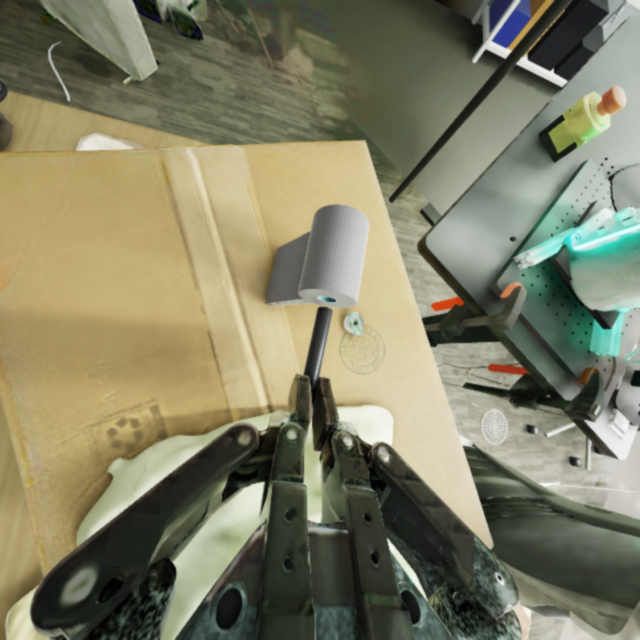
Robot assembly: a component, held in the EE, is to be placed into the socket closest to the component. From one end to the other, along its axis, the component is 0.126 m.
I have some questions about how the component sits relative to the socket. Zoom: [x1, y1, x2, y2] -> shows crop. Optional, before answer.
[250, 270, 350, 370]
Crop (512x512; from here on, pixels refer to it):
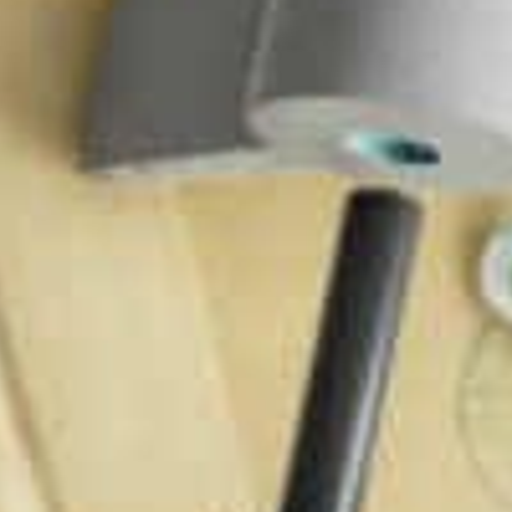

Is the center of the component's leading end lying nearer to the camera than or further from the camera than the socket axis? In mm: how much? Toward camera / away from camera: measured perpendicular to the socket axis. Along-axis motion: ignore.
Can't tell exactly from this view: probably between 4.0 mm nearer and 7.0 mm further. I'd look again from closer, or from another side.

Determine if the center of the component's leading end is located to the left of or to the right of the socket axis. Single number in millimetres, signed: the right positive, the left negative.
0.0

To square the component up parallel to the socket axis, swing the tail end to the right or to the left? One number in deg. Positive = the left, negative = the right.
-1

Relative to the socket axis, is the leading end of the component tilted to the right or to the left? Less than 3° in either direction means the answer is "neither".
neither

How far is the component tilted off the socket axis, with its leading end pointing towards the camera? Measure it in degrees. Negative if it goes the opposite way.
4

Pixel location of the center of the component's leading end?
x=387, y=192

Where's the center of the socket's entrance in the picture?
x=395, y=150

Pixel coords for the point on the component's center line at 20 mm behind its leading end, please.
x=356, y=342

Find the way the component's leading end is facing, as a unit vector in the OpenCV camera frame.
[0.20, -0.97, 0.10]

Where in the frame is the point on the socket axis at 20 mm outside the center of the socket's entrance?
x=368, y=300

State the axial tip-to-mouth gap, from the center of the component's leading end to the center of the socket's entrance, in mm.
5.3

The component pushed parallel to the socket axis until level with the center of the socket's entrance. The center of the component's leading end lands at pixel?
x=394, y=154

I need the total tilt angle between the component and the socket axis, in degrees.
4
